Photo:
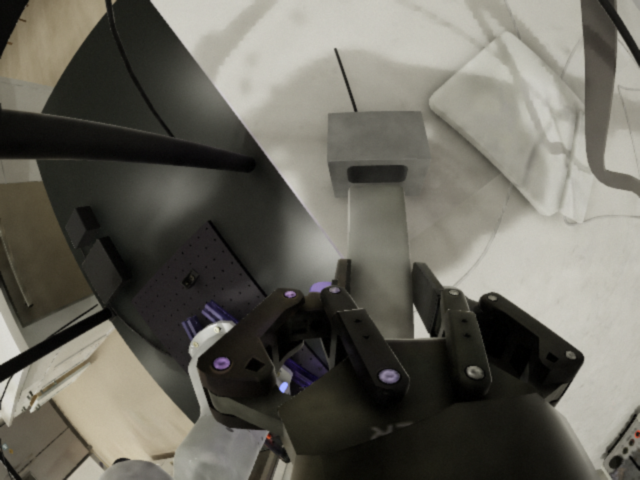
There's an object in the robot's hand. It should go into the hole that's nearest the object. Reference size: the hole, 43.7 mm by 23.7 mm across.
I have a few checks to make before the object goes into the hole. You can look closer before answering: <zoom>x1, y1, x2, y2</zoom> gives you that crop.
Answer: <zoom>230, 90, 510, 370</zoom>
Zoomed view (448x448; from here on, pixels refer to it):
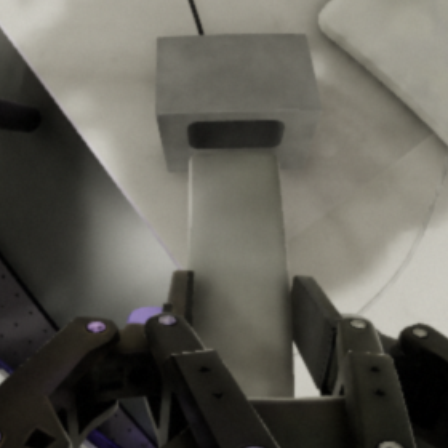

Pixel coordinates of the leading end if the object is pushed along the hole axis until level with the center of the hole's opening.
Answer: [232, 140]

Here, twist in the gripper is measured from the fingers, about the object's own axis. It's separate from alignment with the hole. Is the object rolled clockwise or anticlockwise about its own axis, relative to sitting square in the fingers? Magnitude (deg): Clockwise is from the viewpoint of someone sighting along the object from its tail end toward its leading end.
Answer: 7° anticlockwise

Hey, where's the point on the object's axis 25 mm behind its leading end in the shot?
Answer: [235, 208]

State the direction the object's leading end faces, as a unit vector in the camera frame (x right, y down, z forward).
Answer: [0.06, -0.90, 0.43]

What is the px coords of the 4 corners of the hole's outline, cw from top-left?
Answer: [186, 122], [286, 119], [280, 147], [189, 149]

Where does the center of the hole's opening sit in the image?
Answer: [235, 135]

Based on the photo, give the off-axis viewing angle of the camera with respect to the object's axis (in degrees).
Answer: 55

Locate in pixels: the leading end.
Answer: [233, 160]

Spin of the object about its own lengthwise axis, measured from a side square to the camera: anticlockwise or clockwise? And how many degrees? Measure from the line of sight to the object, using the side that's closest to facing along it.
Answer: 3° clockwise

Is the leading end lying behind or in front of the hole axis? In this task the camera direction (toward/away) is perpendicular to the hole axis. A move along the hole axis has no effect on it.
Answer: Behind

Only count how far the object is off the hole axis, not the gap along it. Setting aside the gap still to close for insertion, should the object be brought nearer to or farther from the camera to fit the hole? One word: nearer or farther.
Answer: nearer

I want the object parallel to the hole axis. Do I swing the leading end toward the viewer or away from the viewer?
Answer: Toward

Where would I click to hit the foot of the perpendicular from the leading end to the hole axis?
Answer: [237, 155]

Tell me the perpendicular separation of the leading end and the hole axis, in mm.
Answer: 5
